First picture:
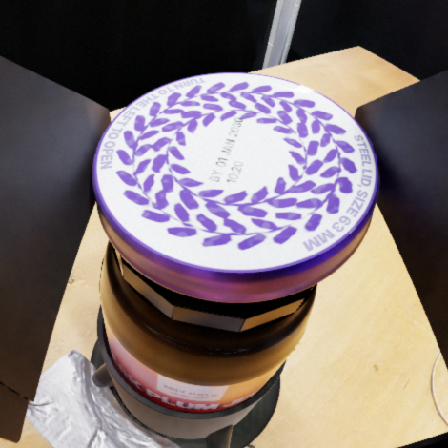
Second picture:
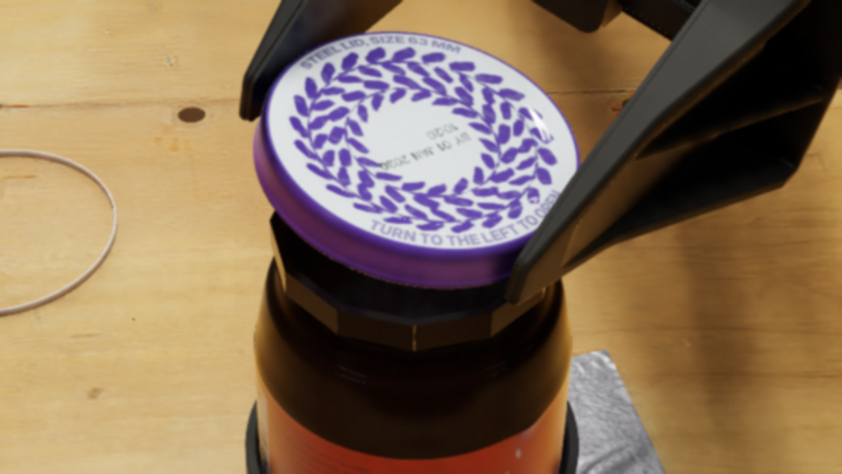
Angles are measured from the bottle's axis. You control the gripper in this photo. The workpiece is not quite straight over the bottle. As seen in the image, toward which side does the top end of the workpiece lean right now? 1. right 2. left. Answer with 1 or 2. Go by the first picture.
2
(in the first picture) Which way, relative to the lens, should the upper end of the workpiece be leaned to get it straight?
Away from the lens
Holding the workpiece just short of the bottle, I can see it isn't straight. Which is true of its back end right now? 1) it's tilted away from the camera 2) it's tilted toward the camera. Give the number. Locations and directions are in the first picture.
2
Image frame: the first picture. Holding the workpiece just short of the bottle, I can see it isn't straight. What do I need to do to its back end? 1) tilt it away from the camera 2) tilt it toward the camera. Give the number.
1
